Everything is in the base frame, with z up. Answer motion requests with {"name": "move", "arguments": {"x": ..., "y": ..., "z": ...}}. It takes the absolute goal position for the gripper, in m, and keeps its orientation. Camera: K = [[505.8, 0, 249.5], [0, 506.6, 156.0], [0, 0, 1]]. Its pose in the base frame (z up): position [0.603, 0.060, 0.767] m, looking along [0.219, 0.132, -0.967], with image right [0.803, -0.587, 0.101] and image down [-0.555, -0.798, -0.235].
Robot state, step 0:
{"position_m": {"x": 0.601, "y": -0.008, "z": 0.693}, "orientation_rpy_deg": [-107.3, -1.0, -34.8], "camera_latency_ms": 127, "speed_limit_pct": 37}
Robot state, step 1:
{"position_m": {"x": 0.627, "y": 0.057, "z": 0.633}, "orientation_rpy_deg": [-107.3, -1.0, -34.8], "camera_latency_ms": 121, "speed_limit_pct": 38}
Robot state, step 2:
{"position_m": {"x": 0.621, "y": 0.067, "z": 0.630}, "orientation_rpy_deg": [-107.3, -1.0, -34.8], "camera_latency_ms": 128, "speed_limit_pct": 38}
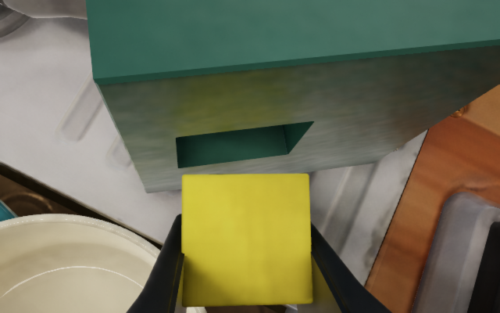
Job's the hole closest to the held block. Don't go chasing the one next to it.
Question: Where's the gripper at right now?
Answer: {"x": 0.621, "y": 0.067, "z": 0.630}
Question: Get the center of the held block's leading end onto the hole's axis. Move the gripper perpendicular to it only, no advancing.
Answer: {"name": "move", "arguments": {"x": 0.620, "y": 0.067, "z": 0.640}}
